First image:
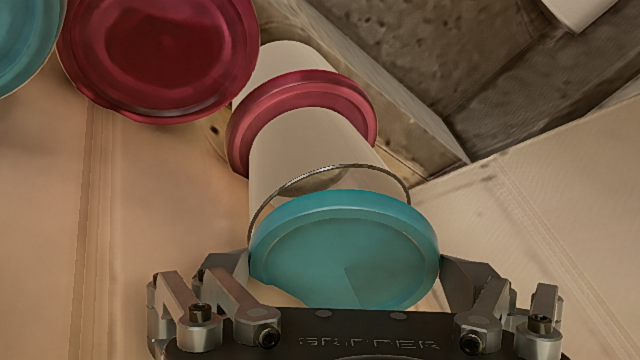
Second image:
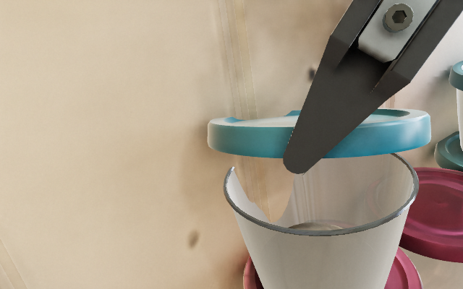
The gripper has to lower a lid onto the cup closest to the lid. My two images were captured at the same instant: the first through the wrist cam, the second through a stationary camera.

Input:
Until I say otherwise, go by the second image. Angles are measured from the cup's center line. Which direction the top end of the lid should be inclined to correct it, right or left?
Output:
It should be inclined to the left.
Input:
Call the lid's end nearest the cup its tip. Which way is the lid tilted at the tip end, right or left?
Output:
Left
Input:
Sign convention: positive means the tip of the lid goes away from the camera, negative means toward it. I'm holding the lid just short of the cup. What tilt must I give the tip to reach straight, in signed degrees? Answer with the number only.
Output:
16
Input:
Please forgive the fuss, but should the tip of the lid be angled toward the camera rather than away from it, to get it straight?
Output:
No
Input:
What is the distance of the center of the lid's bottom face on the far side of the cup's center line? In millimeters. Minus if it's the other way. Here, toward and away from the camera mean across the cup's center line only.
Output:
-0.5
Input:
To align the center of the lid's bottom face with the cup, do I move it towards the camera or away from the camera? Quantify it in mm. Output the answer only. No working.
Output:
0.5 mm away
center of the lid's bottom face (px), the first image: (343, 256)
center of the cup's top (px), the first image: (331, 228)
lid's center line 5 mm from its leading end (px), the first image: (343, 266)
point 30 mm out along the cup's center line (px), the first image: (352, 283)
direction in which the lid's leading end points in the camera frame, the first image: [0.01, -0.68, 0.73]
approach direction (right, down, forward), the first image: [-0.26, -0.68, 0.68]
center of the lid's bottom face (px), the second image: (310, 137)
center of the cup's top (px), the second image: (313, 172)
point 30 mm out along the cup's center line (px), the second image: (309, 103)
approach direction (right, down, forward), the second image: [0.15, 0.90, 0.40]
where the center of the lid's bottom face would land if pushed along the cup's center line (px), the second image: (312, 172)
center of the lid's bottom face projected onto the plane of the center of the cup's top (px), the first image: (333, 228)
